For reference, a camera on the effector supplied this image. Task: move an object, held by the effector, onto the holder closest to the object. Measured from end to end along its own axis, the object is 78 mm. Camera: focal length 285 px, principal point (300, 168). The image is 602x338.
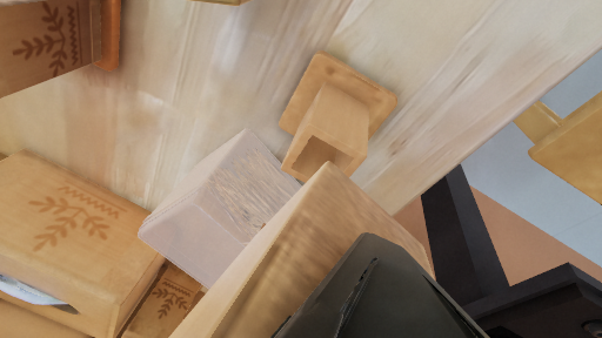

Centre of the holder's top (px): (321, 163)
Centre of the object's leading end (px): (333, 241)
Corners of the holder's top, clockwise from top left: (308, 122), (368, 156), (332, 198), (278, 169)
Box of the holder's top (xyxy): [278, 122, 368, 198]
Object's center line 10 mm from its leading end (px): (329, 256)
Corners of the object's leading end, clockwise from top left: (328, 158), (424, 246), (336, 314), (253, 237)
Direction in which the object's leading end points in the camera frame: [0.23, -0.24, 0.94]
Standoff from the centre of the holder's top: 4.30 cm
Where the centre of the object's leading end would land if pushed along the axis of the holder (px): (343, 169)
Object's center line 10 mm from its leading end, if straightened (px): (329, 266)
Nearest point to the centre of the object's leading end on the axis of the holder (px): (303, 233)
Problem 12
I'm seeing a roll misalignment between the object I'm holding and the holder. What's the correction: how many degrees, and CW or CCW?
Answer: 8° CCW
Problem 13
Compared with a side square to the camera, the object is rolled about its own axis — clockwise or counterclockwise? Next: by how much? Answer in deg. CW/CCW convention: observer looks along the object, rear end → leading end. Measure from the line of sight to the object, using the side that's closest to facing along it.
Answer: 29 degrees clockwise
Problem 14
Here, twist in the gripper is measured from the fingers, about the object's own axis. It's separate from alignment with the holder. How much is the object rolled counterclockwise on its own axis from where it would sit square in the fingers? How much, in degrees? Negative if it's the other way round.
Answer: -7
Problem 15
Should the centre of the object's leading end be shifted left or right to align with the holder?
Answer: Left
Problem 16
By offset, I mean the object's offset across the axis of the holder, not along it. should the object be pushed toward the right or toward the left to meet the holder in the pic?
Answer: toward the left
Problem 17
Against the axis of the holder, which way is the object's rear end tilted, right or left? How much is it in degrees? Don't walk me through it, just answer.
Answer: 5 degrees left
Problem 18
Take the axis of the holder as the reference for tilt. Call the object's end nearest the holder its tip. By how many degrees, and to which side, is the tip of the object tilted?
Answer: 5° to the right
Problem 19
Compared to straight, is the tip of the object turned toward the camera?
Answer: No
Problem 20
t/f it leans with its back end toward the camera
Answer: true
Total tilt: 22 degrees
